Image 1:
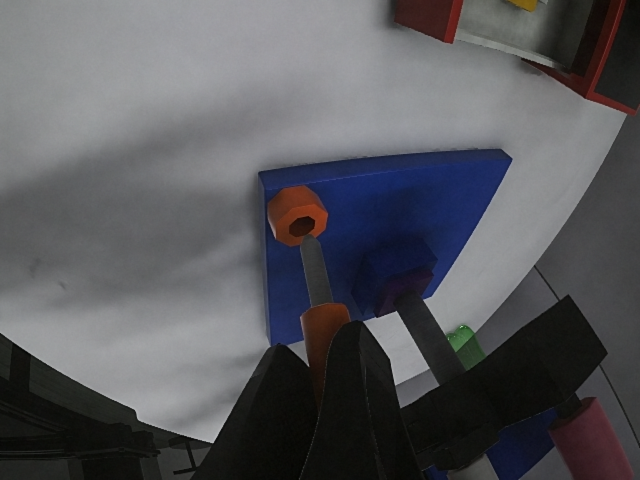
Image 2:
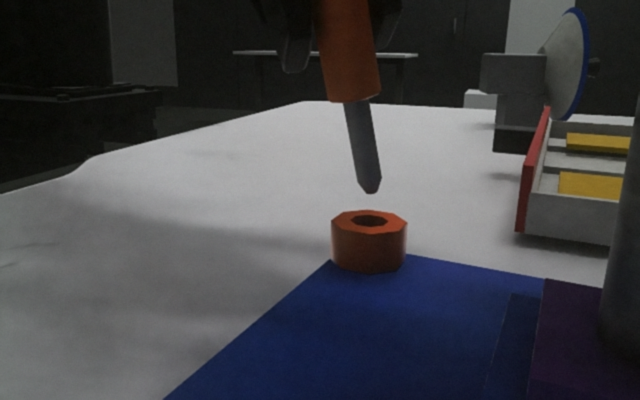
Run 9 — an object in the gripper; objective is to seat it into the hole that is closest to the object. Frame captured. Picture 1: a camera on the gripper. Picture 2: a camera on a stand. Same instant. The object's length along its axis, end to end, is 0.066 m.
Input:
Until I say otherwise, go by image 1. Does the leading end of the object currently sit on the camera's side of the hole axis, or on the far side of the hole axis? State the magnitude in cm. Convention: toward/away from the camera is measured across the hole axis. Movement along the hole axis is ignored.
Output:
0.29 cm to the camera's side
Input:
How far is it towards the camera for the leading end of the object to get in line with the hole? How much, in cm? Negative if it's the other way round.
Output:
-0.29
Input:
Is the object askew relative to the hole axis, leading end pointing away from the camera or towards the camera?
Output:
towards
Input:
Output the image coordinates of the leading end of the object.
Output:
x=308, y=236
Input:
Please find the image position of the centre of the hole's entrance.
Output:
x=302, y=226
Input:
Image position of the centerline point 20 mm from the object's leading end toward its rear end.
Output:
x=319, y=288
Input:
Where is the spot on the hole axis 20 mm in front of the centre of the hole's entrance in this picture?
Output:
x=322, y=268
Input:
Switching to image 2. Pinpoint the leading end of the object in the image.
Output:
x=371, y=192
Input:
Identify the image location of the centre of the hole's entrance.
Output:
x=369, y=220
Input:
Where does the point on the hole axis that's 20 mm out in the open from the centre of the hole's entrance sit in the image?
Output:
x=372, y=151
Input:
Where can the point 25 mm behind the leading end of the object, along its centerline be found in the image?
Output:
x=356, y=106
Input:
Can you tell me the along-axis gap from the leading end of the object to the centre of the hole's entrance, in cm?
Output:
0.75
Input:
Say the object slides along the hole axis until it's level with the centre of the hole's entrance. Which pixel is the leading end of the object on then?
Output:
x=370, y=217
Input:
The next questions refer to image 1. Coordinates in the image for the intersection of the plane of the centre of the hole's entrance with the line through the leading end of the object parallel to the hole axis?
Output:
x=301, y=221
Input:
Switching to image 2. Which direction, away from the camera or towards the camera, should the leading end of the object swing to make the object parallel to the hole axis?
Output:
towards
